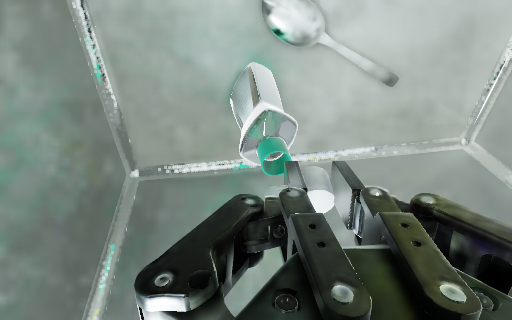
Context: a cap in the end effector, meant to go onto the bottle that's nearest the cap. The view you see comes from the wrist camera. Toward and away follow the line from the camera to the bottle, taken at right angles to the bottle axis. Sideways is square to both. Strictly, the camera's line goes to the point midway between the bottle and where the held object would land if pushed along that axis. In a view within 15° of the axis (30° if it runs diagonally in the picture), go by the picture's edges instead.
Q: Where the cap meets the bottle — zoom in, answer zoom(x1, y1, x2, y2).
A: zoom(220, 100, 360, 240)
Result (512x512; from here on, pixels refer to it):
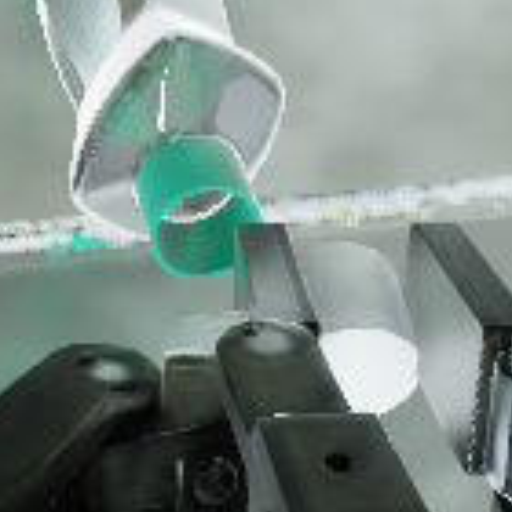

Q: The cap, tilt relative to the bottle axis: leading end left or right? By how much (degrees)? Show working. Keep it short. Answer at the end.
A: Leading end at (325, 292)
10 mm back along its center line: (337, 339)
If it were straight, that would be at (344, 334)
The difference has a component of 8.0 px left
At about 6.46 px/mm, that's 8.0 / 6.46 = 1.2 mm
Its back end leans asin(1.2 / 10) = 7° that way, so its leading end points right
So: Right, 7°

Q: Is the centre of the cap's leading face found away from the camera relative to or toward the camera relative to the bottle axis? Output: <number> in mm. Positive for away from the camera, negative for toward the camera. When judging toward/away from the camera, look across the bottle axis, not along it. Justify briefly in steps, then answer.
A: Leading end at (325, 292), bottle at (206, 233)
Gap along the axis ≈ 17.6 mm
Pushed straight on, it lands at (295, 227)
Its miss has a component of 27.0 px away from the camera
Scale that way ≈ 4.35 px/mm
Offset = 27.0 / 4.35 = 6.2 mm
So: 6.2

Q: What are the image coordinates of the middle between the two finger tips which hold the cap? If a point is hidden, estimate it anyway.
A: (338, 290)

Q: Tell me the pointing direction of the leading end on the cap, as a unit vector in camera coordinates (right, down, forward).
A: [-0.06, -0.68, 0.73]

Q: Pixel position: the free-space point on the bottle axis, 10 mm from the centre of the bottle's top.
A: (219, 270)

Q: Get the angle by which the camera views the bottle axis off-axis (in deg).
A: 40°

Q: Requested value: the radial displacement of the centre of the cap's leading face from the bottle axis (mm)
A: 16.0 mm
